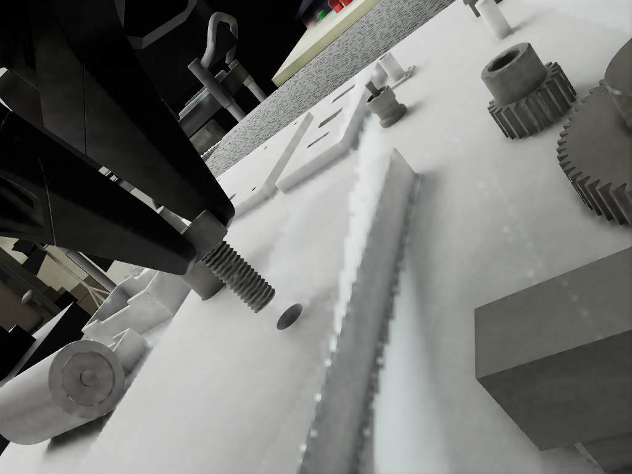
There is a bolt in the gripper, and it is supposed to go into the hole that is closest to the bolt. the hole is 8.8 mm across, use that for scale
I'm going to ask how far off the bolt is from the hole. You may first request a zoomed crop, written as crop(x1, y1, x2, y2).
crop(120, 210, 310, 400)
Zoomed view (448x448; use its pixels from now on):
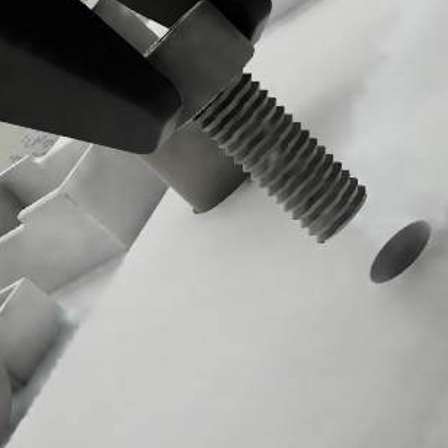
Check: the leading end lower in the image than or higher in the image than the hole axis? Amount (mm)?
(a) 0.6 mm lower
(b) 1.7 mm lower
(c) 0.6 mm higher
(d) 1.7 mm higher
b
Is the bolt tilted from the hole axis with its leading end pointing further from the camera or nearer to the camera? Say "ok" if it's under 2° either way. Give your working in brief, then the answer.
If it were straight, the bolt would be seen about 69° from end-on
It's seen about 77° from end-on
Its back end leans 77 - 69 = 8° further from the camera, so its leading end points nearer to the camera
Final answer: Nearer
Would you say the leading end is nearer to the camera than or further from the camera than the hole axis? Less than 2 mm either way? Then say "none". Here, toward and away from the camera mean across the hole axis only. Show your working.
Leading end at [343, 217], hole at [399, 250]
Gap along the axis ≈ 7.2 mm
Pushed straight in, it lands at [385, 258]
Its miss has a component of 5.0 px further from the camera
Scale that way ≈ 3.52 px/mm
Offset = 5.0 / 3.52 = 1.4 mm
Final answer: none
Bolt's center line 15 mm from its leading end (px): [248, 124]
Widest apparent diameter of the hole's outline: 79 px
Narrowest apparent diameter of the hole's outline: 32 px
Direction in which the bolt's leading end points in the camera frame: [0.68, 0.71, 0.20]
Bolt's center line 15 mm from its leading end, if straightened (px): [251, 127]
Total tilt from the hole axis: 8°
